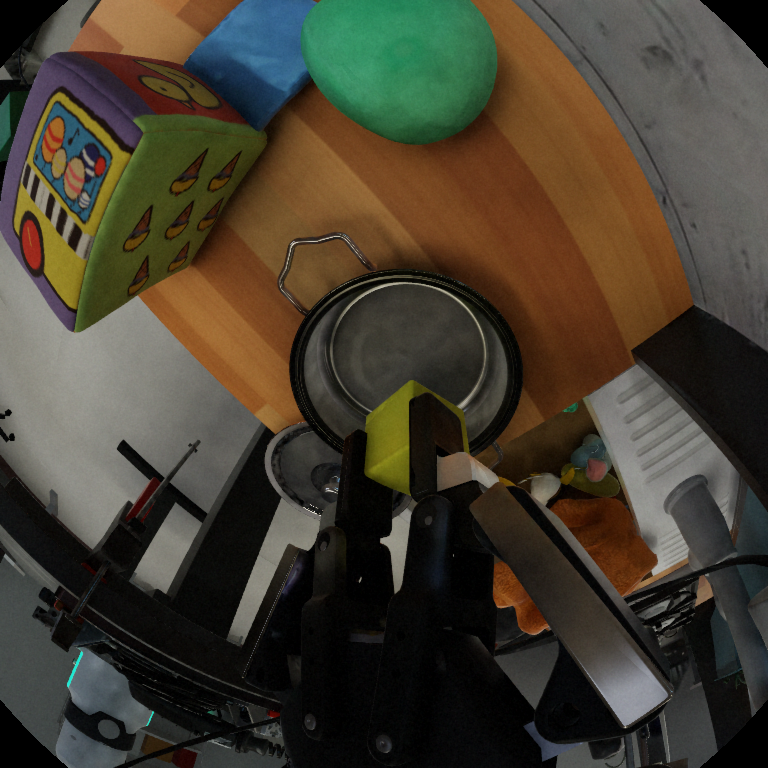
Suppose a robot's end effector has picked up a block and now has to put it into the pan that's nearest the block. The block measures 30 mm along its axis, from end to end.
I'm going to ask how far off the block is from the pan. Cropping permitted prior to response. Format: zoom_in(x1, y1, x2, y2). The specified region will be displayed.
zoom_in(210, 220, 600, 610)
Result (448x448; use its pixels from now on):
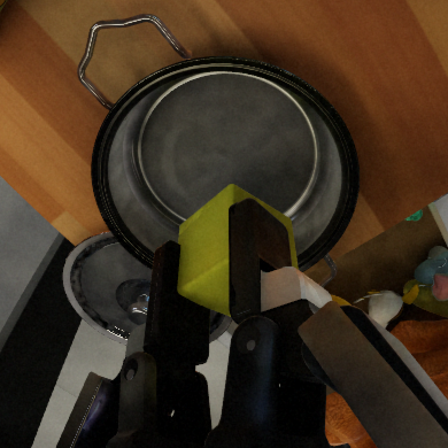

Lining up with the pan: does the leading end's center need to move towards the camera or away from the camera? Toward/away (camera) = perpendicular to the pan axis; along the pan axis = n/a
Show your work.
Leading end at (235, 221), pan at (223, 194)
Gap along the axis ≈ 7.5 mm
Pushed straight in, it lands at (236, 209)
Its miss has a component of 13.8 px away from the camera
Scale that way ≈ 2.29 px/mm
Offset = 13.8 / 2.29 = 6.0 mm
Answer: Towards

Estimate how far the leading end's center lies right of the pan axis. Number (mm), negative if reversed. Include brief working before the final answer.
Leading end at (235, 221), pan at (223, 194)
Gap along the axis ≈ 7.5 mm
Pushed straight in, it lands at (236, 209)
Its miss has a component of 14.3 px right
Scale that way ≈ 2.72 px/mm
Offset = 14.3 / 2.72 = 5.3 mm
Answer: 5.3

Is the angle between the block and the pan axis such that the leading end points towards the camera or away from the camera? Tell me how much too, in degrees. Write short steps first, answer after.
Leading end at (235, 221)
10 mm back along its center line: (235, 243)
If it were straight, that would be at (234, 238)
The difference has a component of 5.8 px away from the camera
At about 2.32 px/mm, that's 5.8 / 2.32 = 2.5 mm
Its back end leans asin(2.5 / 10) = 14° that way, so its leading end points towards the camera
Answer: Towards, 14°

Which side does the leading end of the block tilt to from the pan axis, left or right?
Left

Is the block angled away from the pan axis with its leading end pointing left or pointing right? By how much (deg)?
Left, 5°

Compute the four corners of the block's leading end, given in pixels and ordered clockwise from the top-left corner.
(178, 224), (231, 180), (292, 217), (238, 254)

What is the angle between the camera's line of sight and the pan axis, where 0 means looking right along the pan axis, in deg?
32°

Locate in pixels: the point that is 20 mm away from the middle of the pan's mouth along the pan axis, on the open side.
(219, 227)

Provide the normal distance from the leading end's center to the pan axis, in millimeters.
8.0 mm

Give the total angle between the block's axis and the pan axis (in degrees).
15°
